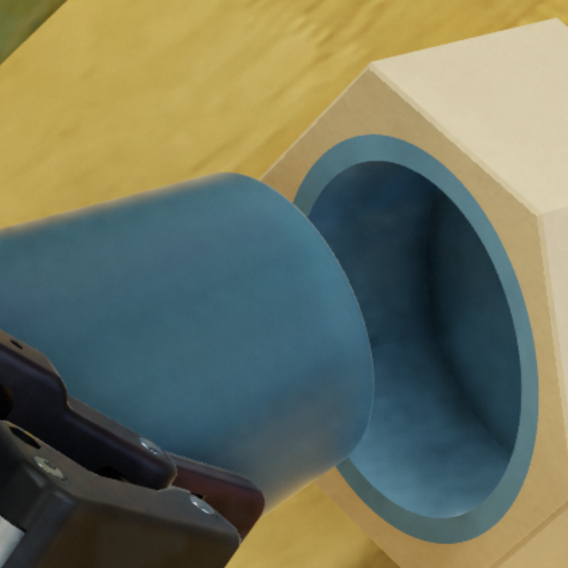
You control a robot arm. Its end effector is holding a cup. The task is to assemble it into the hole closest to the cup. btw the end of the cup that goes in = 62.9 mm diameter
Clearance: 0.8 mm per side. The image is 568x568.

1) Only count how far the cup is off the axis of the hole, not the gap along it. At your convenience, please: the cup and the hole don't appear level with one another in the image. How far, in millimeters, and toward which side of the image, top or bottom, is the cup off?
Toward the top, 10 mm
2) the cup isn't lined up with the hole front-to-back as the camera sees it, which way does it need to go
forward, toward the camera
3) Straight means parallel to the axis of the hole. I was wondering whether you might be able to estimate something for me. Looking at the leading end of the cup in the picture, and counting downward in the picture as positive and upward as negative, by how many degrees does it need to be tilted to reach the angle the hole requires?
+9°
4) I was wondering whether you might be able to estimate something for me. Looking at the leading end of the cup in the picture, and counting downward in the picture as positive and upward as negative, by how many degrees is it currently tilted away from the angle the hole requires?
-9°
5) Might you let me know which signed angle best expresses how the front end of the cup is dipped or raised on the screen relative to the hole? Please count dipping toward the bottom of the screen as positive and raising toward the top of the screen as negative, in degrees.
-9°
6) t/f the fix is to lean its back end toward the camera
true
